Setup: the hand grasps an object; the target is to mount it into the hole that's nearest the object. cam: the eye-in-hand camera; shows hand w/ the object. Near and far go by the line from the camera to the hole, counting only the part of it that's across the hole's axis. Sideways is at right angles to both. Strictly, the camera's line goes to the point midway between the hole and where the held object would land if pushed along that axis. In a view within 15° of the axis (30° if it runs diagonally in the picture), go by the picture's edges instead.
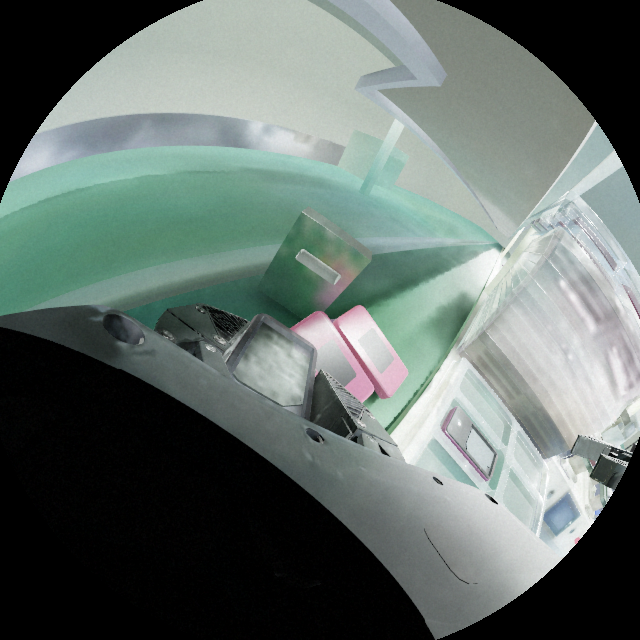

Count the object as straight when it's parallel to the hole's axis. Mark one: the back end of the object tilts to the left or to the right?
right

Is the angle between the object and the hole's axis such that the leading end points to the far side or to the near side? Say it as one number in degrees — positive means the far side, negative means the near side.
17

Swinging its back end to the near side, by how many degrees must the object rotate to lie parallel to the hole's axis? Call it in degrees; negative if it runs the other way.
-17
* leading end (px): (285, 335)
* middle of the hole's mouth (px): (318, 267)
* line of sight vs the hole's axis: 31 degrees
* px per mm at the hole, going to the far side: 0.8
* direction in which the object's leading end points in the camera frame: [0.06, -0.44, 0.90]
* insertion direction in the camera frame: [0.24, -0.63, 0.74]
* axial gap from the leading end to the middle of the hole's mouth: 114.1 mm
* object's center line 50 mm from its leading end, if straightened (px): (259, 389)
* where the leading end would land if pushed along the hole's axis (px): (320, 266)
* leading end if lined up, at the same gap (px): (282, 335)
